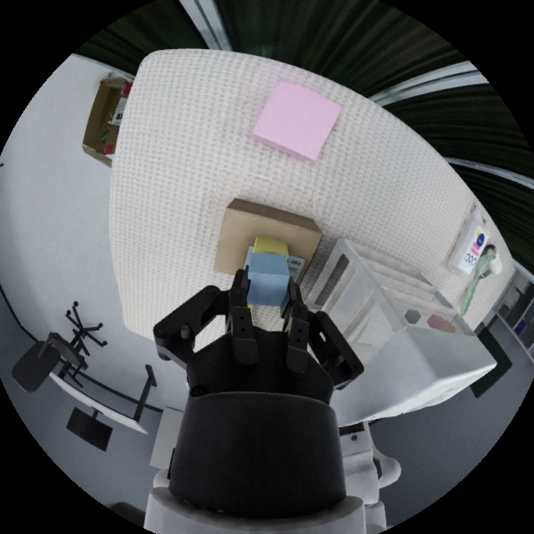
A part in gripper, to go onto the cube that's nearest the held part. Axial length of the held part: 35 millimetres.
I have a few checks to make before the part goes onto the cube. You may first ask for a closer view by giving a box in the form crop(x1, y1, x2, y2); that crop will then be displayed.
crop(210, 210, 310, 310)
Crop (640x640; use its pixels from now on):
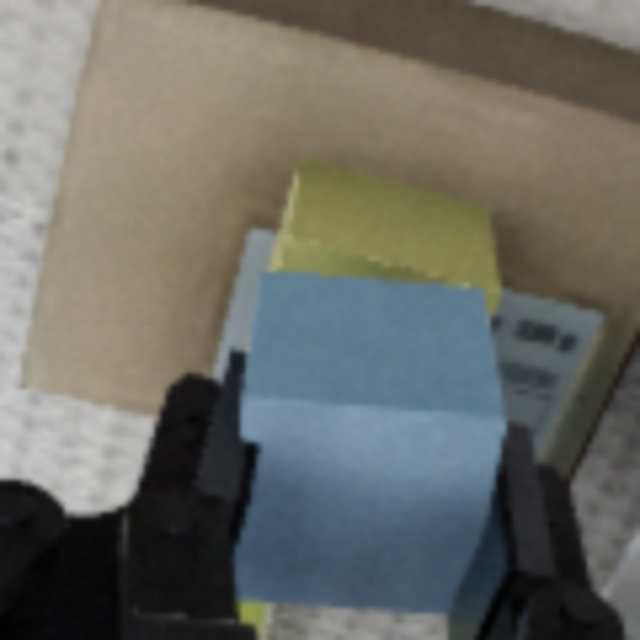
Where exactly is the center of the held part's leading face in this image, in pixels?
[362, 373]
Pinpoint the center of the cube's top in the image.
[364, 358]
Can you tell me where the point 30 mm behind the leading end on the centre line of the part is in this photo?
[362, 491]
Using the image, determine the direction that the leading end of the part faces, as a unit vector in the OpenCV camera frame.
[0.00, -0.52, 0.85]
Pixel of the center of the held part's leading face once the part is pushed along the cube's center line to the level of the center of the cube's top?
[362, 346]
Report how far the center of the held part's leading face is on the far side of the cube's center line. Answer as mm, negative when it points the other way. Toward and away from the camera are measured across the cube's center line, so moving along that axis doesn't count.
-2
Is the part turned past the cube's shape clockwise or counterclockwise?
counterclockwise
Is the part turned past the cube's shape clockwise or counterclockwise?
counterclockwise
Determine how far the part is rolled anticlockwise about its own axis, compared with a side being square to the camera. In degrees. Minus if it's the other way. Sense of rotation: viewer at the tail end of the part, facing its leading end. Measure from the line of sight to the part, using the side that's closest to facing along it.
-5
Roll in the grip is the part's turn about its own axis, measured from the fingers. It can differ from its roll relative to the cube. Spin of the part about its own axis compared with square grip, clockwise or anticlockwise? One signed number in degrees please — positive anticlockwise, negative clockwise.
11
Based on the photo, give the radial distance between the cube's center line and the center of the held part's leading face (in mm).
2 mm
